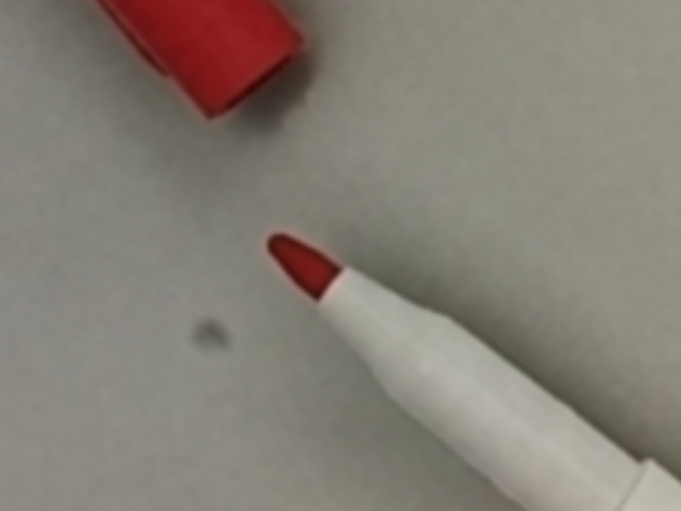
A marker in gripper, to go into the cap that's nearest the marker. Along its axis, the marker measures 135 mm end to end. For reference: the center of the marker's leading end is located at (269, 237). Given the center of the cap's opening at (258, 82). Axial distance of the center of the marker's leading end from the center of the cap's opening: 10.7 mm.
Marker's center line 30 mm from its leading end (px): (558, 467)
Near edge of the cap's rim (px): (258, 79)
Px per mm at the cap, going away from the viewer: 0.7
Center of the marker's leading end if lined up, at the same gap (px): (338, 179)
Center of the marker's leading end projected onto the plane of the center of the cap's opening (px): (187, 138)
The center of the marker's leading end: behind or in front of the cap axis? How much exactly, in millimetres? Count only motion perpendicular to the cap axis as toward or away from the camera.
Hard to tell from this view: probably between 9 mm in front and 10 mm behind. A closer look or another angle would help.
